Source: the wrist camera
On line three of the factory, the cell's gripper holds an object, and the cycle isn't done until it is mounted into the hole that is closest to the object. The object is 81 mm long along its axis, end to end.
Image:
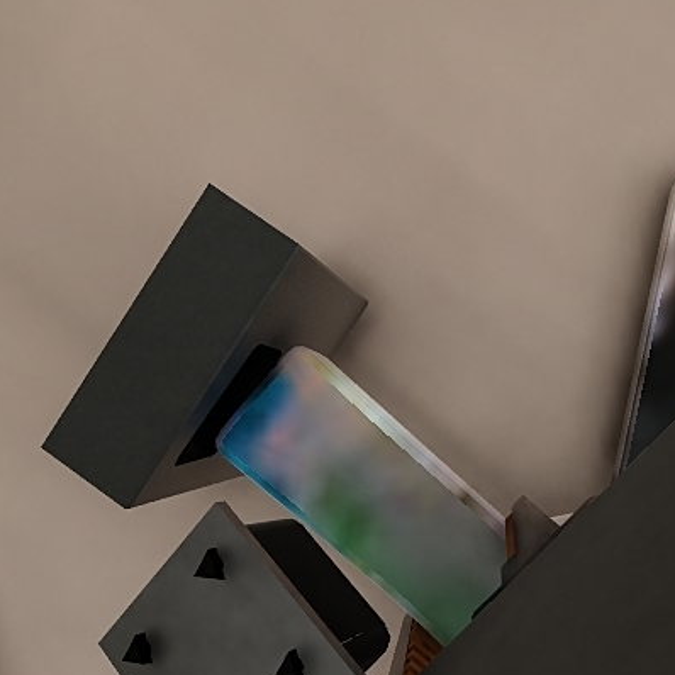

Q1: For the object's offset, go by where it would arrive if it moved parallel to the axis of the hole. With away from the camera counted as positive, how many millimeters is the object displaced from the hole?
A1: 8 mm
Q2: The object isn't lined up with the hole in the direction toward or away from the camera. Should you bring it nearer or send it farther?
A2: Nearer
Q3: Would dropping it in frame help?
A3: Yes
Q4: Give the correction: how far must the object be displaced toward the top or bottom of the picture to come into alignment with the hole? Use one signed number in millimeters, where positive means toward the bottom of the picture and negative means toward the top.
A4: +7 mm
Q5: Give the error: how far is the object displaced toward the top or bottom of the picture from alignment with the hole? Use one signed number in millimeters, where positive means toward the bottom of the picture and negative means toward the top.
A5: -7 mm
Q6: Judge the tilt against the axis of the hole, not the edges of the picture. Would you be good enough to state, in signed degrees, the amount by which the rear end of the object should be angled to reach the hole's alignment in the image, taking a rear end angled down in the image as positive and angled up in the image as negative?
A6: -6°
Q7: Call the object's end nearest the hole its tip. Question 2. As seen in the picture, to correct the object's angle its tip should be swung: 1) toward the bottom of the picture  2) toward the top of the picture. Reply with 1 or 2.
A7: 1
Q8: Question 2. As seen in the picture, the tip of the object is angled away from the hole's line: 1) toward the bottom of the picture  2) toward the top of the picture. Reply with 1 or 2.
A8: 2
